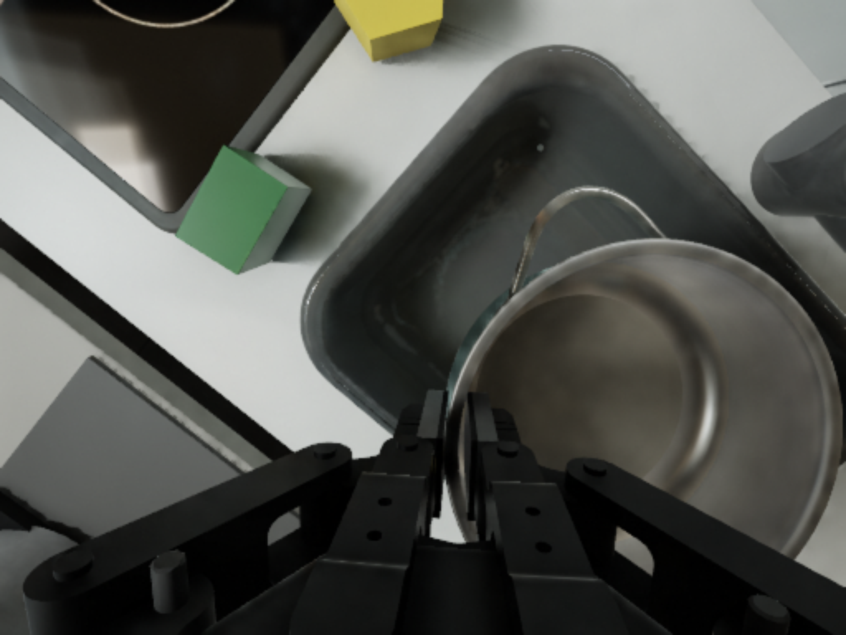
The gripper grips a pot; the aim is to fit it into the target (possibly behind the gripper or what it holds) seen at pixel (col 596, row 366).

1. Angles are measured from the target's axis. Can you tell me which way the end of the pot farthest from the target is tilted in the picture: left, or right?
Right
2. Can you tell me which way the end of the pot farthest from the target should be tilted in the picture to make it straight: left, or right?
Left
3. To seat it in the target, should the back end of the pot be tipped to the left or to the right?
left
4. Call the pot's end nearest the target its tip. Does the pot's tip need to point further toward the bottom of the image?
No
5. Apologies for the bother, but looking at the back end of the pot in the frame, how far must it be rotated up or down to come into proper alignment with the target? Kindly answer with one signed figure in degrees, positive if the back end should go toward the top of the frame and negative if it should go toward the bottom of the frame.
-8.2°
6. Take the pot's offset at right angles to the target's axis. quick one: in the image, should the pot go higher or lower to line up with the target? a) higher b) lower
a
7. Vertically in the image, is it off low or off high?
Low
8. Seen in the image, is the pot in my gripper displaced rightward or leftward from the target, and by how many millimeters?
Leftward, 14.4 mm
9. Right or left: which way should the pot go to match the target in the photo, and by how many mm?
Right, 14.4 mm
